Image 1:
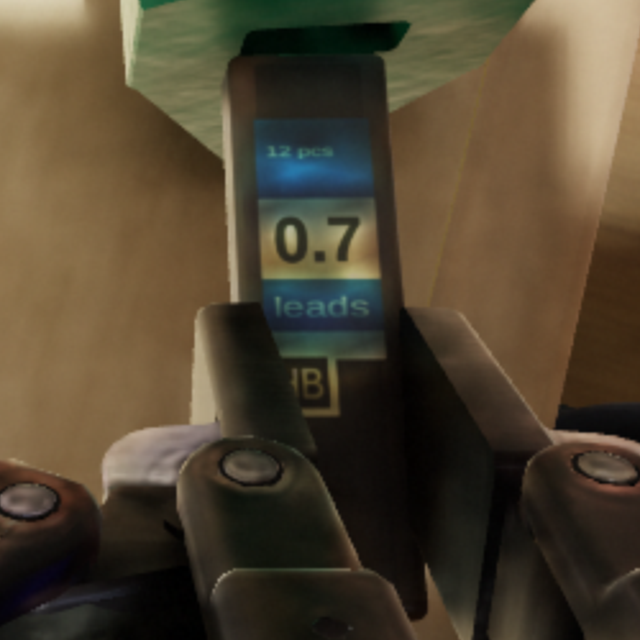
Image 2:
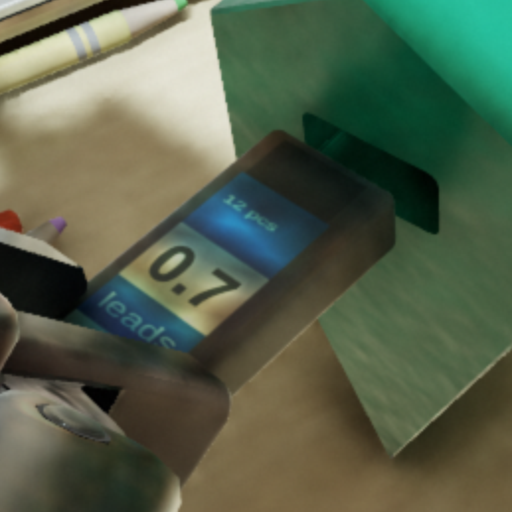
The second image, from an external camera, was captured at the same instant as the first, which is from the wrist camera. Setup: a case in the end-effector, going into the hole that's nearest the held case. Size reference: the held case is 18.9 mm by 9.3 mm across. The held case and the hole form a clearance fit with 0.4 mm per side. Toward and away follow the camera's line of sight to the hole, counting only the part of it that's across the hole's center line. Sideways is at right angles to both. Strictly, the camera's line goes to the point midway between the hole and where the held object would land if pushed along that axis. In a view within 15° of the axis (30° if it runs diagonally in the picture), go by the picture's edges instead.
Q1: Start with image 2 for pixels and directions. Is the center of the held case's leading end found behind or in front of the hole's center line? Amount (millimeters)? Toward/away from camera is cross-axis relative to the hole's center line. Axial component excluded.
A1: 2.4 mm behind
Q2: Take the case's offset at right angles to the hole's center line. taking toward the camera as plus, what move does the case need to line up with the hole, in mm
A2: +2.4 mm
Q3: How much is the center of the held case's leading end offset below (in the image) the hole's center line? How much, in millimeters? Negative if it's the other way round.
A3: -1.7
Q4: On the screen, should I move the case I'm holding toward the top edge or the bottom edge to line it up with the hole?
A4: bottom
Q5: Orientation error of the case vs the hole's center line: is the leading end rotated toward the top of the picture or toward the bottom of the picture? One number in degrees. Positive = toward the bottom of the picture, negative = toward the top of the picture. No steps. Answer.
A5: 3
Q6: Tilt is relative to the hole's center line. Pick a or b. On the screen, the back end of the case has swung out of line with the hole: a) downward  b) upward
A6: b
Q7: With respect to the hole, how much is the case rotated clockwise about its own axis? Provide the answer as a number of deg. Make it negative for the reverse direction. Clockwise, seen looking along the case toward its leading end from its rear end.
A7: 0
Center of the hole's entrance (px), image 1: (322, 41)
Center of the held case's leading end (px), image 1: (300, 64)
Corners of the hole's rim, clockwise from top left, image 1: (247, 30), (414, 20), (394, 51), (236, 60)
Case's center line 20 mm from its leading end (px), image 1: (310, 222)
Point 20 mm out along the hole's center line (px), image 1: (341, 198)
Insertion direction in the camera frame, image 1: [-0.05, -0.96, 0.26]
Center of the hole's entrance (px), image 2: (369, 173)
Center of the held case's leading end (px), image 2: (338, 183)
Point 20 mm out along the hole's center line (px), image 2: (258, 282)
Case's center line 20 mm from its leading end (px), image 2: (219, 286)
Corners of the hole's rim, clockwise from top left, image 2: (300, 108), (438, 178), (439, 238), (308, 168)
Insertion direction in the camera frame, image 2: [0.63, -0.63, 0.45]
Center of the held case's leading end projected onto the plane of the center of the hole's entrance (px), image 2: (351, 170)
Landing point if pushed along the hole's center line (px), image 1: (298, 45)
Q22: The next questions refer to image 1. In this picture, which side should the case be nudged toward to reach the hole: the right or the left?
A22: It should be nudged toward the right.
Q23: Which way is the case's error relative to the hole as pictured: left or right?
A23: Left
